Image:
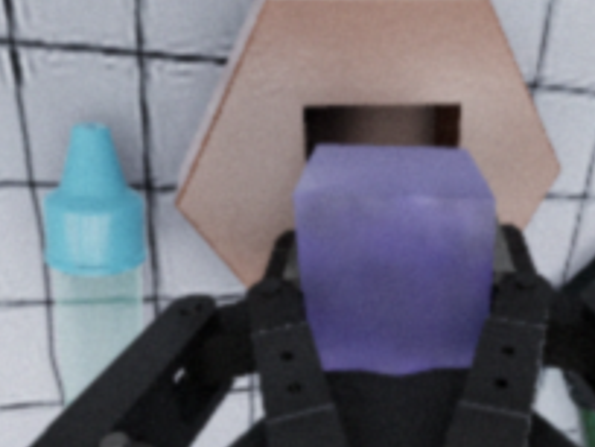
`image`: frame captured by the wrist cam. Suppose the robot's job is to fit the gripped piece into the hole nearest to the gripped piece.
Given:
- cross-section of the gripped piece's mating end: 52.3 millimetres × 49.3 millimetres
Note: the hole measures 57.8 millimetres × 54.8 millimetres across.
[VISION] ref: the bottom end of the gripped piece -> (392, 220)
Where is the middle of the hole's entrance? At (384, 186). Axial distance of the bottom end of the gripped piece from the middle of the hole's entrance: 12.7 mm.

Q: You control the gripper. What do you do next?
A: Swing the gripped piece's back end 17° right, pivoting on its leading end. Move the gripped piece 7.9 mm up in the image. Then push it straight in.

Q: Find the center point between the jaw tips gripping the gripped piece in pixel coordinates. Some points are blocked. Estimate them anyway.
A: (399, 244)

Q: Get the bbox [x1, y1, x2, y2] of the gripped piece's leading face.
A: [315, 143, 468, 289]

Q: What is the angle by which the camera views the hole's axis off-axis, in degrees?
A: 23

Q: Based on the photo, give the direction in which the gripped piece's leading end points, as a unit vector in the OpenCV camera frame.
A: [0.02, -0.41, 0.91]

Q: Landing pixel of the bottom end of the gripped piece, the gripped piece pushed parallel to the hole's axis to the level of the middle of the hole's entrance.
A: (382, 207)

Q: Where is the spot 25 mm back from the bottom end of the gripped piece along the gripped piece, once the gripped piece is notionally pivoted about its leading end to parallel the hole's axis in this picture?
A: (416, 249)
